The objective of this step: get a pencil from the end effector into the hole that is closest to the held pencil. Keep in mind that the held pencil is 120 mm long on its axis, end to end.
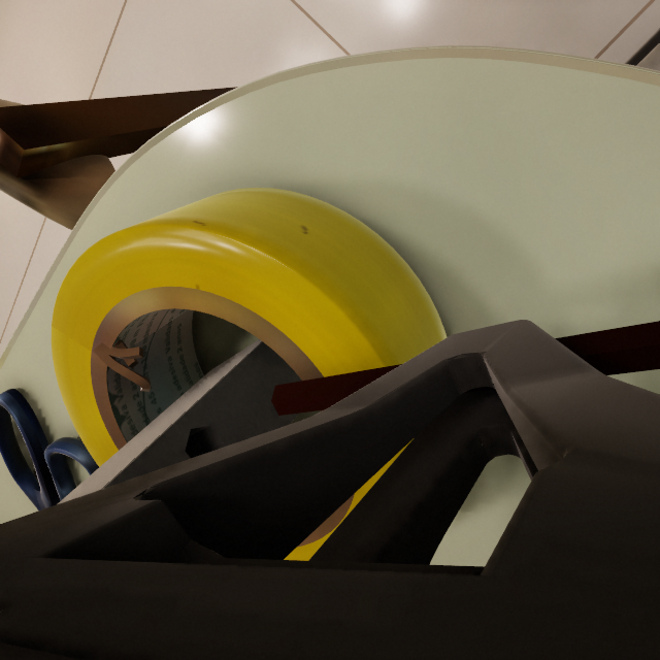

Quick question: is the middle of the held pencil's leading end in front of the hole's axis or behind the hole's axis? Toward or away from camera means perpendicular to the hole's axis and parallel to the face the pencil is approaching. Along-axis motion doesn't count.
in front
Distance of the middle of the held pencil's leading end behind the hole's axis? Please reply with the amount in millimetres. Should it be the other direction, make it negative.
-2.4
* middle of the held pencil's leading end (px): (282, 399)
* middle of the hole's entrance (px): (205, 446)
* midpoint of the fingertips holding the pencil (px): (500, 358)
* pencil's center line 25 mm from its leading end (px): (379, 385)
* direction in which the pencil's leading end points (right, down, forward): [-0.80, 0.18, 0.57]
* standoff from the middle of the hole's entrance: 33.5 mm
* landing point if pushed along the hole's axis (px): (195, 444)
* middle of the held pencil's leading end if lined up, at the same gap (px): (292, 403)
